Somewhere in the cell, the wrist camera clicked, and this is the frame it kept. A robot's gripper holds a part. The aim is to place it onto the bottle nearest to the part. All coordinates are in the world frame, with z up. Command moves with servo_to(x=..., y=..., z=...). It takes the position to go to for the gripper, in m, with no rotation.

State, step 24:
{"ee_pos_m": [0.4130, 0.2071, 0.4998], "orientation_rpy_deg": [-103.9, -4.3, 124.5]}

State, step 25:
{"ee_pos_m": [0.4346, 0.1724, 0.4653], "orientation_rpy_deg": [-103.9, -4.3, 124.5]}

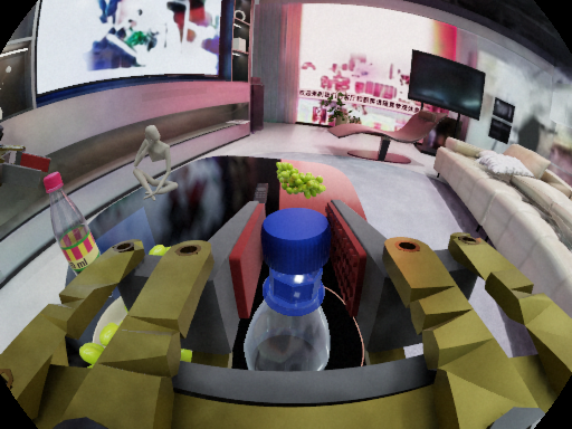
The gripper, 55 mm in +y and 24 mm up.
servo_to(x=0.4346, y=0.2274, z=0.4893)
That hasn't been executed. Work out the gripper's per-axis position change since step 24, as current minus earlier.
[0.0216, -0.0347, -0.0345]
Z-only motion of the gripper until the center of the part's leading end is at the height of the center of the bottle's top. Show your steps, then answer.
Now at [0.4346, 0.1724, 0.4653]
Move by [0.0000, 0.0000, -0.0062]
x: 0.4346 + 0.0000 = 0.4346
y: 0.1724 + 0.0000 = 0.1724
z: 0.4653 - 0.0062 = 0.4591
Answer: servo_to(x=0.4346, y=0.1724, z=0.4591)
